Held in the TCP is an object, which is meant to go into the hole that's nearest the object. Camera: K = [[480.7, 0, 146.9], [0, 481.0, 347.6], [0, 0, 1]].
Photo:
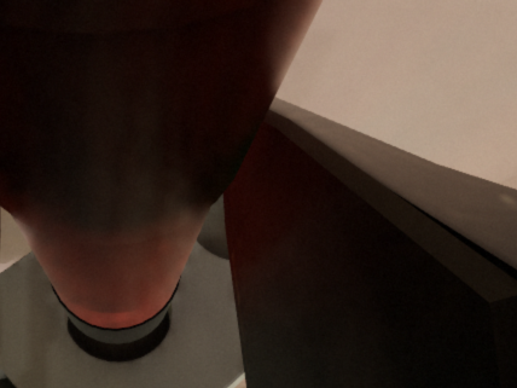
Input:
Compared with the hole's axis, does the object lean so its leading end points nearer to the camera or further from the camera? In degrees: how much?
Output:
11° further

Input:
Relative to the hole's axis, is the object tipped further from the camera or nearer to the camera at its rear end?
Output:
Nearer
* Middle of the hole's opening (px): [118, 310]
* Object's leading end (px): [116, 290]
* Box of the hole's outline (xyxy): [64, 263, 172, 362]
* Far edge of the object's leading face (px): [114, 237]
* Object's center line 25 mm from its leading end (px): [115, 263]
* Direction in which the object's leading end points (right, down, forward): [-0.05, 0.17, 0.98]
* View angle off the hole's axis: 25°
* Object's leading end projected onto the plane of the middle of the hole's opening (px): [117, 310]
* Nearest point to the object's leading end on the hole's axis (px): [117, 291]
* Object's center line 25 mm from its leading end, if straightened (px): [114, 247]
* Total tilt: 11°
